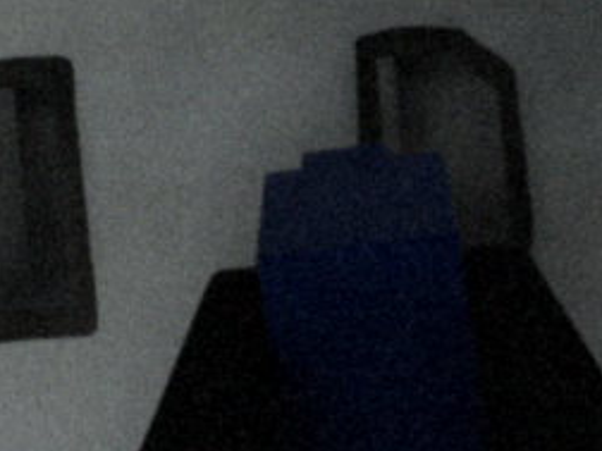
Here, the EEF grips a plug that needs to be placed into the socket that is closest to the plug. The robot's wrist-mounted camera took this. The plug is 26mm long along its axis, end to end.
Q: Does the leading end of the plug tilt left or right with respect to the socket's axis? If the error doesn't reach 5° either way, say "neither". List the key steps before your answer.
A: Leading end at (370, 249)
20 mm back along its center line: (376, 361)
If it were straight, that would be at (320, 292)
The difference has a component of 54.5 px right
At about 15.15 px/mm, that's 54.5 / 15.15 = 3.6 mm
Its rear end leans asin(3.6 / 20) = 10° that way, so its leading end points left
So: left
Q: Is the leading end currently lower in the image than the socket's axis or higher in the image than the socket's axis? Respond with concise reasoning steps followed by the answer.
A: Leading end at (370, 249), socket at (440, 163)
Gap along the axis ≈ 13.1 mm
Pushed straight in, it lands at (396, 227)
Its miss has a component of 64.9 px down in the image
Scale that way ≈ 12.1 px/mm
Offset = 64.9 / 12.1 = 5.4 mm
So: lower
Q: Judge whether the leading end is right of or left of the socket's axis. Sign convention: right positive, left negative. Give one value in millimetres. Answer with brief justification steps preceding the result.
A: Leading end at (370, 249), socket at (440, 163)
Gap along the axis ≈ 13.1 mm
Pushed straight in, it lands at (396, 227)
Its miss has a component of 44.3 px left
Scale that way ≈ 12.05 px/mm
Offset = 44.3 / 12.05 = 3.7 mm
So: -3.7
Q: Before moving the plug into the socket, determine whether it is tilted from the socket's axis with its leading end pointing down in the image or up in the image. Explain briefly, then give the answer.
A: Leading end at (370, 249)
20 mm back along its center line: (376, 361)
If it were straight, that would be at (320, 292)
The difference has a component of 69.6 px down in the image
At about 15.32 px/mm, that's 69.6 / 15.32 = 4.5 mm
Its rear end leans asin(4.5 / 20) = 13° that way, so its leading end points up in the image
So: up
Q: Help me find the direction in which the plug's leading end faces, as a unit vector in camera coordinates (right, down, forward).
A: [0.04, -0.23, 0.97]
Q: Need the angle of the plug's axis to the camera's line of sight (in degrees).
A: 21°
